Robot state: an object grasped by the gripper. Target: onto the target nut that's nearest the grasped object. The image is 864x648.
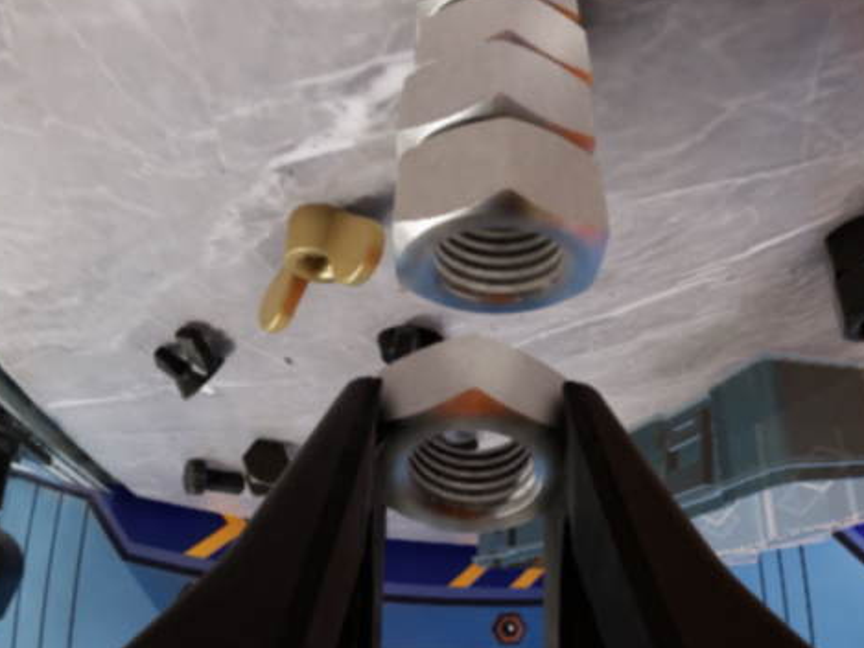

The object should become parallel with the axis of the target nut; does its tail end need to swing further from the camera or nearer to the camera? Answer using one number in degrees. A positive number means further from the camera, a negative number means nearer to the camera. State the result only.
27
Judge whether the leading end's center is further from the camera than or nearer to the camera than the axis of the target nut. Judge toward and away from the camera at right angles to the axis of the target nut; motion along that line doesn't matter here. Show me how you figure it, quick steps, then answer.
Leading end at (470, 408), target nut at (496, 270)
Gap along the axis ≈ 10.5 mm
Pushed straight on, it lands at (472, 334)
Its miss has a component of 63.6 px further from the camera
Scale that way ≈ 3.78 px/mm
Offset = 63.6 / 3.78 = 16.8 mm
So: Further
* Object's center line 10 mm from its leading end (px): (469, 467)
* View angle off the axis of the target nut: 59°
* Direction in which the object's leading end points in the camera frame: [-0.03, -0.42, 0.90]
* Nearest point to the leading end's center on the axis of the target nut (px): (496, 357)
